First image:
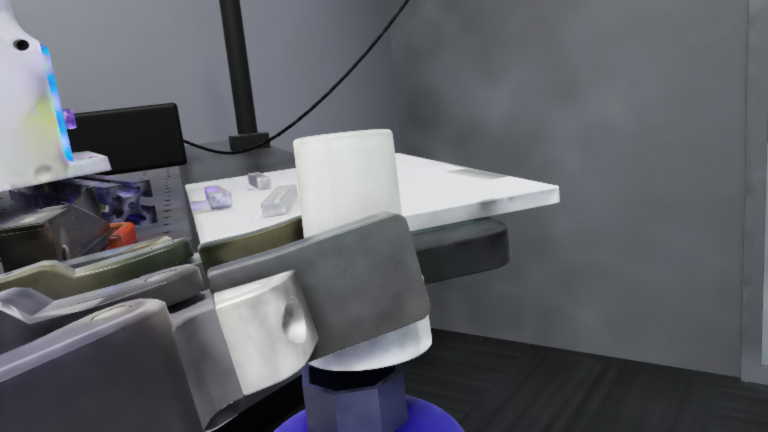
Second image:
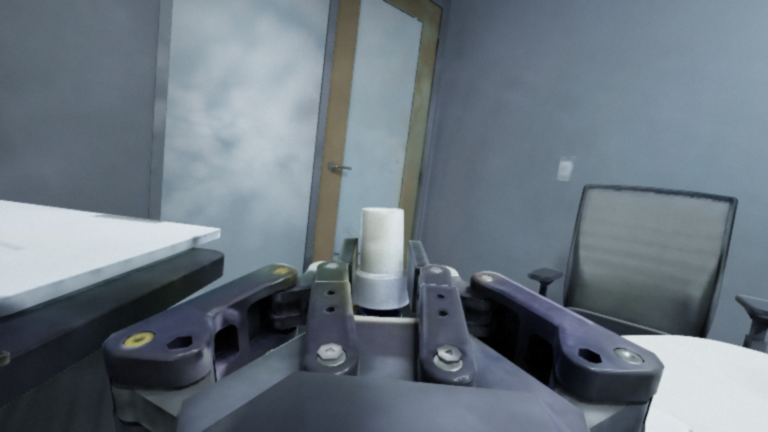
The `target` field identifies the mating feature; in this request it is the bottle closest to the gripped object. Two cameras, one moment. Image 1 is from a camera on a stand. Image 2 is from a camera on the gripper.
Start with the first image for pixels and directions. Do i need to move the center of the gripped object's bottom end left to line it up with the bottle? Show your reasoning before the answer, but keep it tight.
Bottom at [367, 348], bottle at [351, 368]
Gap along the axis ≈ 3.9 mm
Pushed straight on, it lands at [369, 364]
Its miss has a component of 18.3 px right
Scale that way ≈ 4.53 px/mm
Offset = 18.3 / 4.53 = 4.0 mm
Final answer: yes
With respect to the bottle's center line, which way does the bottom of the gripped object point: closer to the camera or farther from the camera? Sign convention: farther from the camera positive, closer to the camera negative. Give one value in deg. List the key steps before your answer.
If it were straight, the gripped object would be seen about 66° from end-on
It's seen about 73° from end-on
Its tail end leans 73 - 66 = 7° farther from the camera, so its bottom points closer to the camera
Final answer: -7
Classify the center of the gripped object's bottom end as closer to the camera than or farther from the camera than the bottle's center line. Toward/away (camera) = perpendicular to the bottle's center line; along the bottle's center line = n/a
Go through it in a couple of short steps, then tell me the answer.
The first image: bottom at [367, 348], bottle at [351, 368]
The second image: bottom at [381, 300], bottle at [380, 310]
Let g be the gap along the axis, d the offset away from the first image's camera, and s the offset to the right in the first image
s ≈ 4.0 mm
In the first image it looks 3.9 mm out along the axis: 0.91 g + 0.43 d - 0.01 s = 3.9
In the second image it looks -0.2 mm across the axis (right is positive): -0.98 d + 0.2 s = -0.2
Solving: g = 3.8 mm, d = 1.0 mm
Final answer: farther
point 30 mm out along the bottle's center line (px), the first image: [336, 236]
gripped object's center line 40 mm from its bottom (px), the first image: [347, 167]
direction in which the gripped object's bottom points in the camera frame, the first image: [0.11, 0.99, 0.09]
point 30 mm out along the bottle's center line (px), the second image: [387, 252]
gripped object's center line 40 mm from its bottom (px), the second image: [382, 222]
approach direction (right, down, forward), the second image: [-0.12, 0.99, 0.09]
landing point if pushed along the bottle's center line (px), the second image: [380, 307]
